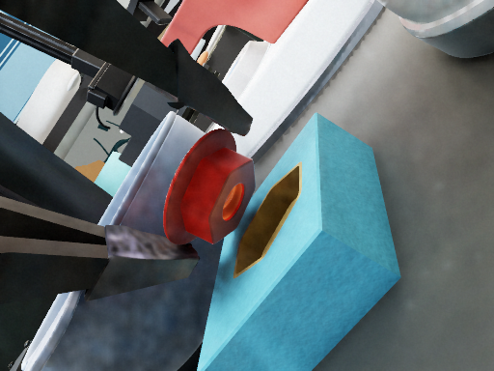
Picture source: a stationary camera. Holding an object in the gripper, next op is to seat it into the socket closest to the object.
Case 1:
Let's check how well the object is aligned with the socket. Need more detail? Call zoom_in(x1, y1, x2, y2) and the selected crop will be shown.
zoom_in(130, 100, 330, 300)
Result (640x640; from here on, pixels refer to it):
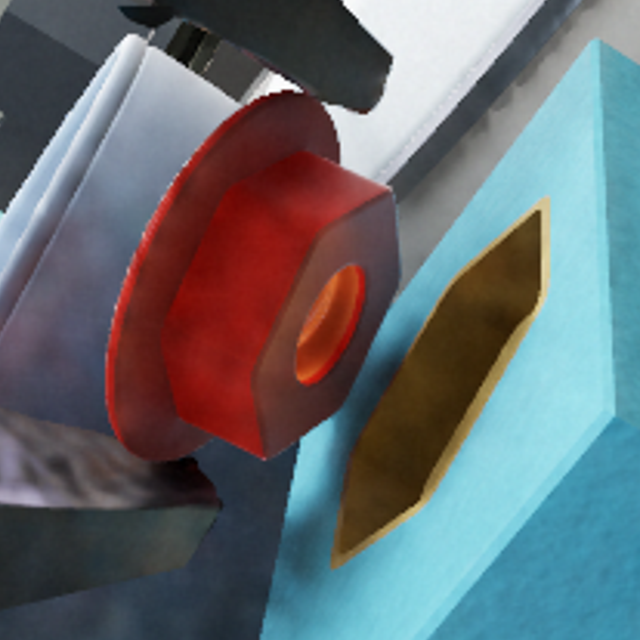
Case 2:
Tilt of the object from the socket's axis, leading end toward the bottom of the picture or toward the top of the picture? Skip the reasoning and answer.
up
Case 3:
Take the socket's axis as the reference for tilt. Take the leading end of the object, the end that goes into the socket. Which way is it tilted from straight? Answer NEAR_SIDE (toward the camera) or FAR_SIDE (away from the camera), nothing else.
NEAR_SIDE
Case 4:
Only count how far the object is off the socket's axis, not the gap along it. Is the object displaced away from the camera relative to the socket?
Yes
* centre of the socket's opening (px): (439,381)
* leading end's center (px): (332,325)
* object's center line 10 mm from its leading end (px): (241,283)
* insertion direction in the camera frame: [0.84, 0.50, 0.19]
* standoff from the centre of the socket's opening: 8 mm
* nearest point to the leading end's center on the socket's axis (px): (363,336)
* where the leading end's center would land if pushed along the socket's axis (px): (404,367)
